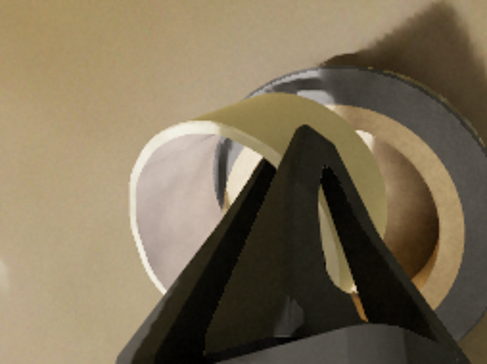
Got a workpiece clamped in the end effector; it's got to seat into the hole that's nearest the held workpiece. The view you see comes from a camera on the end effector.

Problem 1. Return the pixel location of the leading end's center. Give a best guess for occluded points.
(288, 193)
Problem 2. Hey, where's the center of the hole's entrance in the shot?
(333, 227)
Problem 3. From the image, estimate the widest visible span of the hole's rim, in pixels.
206 px
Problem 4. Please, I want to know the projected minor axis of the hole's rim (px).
188 px
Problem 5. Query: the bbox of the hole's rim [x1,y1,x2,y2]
[241, 126, 440, 322]
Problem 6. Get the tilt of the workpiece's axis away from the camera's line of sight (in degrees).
37 degrees
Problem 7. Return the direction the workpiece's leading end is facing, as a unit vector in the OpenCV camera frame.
[0.50, -0.30, 0.81]
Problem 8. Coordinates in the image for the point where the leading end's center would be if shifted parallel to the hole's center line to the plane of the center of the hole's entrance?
(298, 186)
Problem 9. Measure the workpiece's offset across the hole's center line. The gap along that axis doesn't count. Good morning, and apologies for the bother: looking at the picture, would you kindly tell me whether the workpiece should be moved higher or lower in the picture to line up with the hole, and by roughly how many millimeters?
Lower, by 17 mm
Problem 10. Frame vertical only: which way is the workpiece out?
Toward the top
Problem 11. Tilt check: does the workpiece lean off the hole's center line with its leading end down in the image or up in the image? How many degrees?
Up, 9 degrees
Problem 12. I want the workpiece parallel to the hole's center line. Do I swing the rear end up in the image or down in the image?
Up
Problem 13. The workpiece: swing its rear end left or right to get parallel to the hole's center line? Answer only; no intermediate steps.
Right
